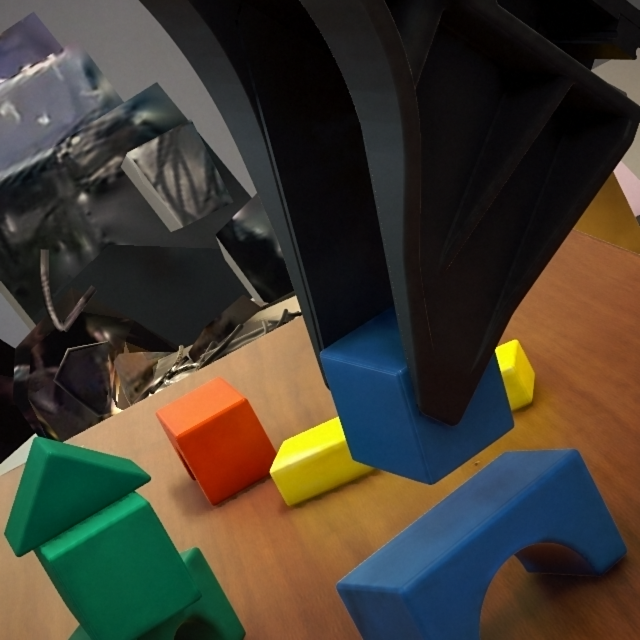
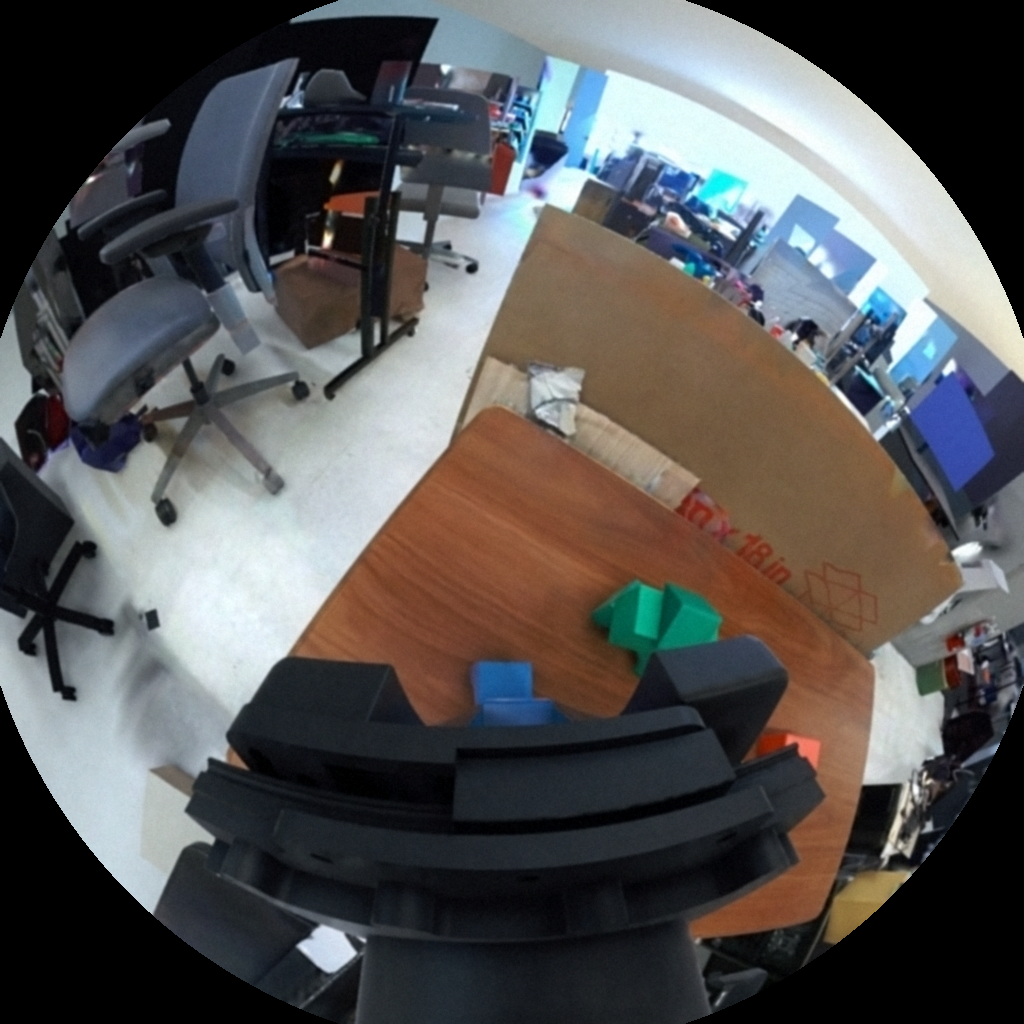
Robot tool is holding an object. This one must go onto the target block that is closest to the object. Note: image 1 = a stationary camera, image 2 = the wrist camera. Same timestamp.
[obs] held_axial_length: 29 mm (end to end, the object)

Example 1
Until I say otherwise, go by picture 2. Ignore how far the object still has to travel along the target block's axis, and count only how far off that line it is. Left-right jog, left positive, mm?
0.8 mm
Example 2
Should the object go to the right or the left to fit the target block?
It should go to the left.
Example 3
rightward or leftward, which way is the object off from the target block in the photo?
rightward
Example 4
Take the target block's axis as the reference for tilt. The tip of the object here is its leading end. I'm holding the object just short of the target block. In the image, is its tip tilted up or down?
Up
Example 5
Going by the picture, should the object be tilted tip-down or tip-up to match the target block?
tip-down
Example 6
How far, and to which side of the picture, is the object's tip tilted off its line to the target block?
15° to the right
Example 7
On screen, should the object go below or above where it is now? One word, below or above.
above
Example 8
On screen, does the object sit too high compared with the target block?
No
